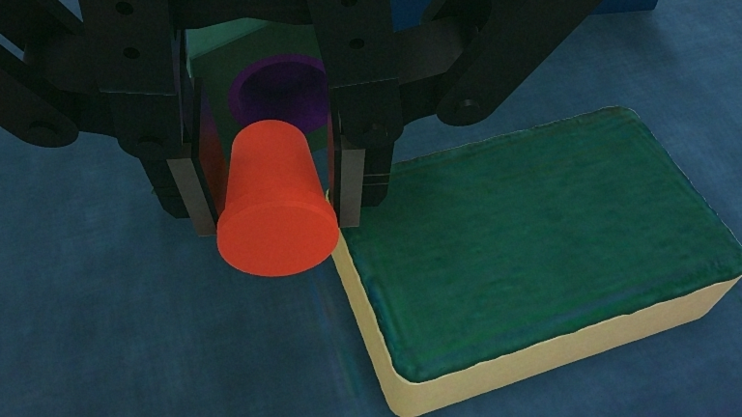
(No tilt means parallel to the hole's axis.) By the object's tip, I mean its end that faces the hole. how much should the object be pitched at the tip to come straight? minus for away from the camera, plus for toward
+5°
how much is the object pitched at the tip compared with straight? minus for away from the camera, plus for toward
-5°
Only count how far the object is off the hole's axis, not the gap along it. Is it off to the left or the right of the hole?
left
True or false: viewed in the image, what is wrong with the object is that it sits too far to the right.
False
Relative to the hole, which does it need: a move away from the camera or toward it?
toward
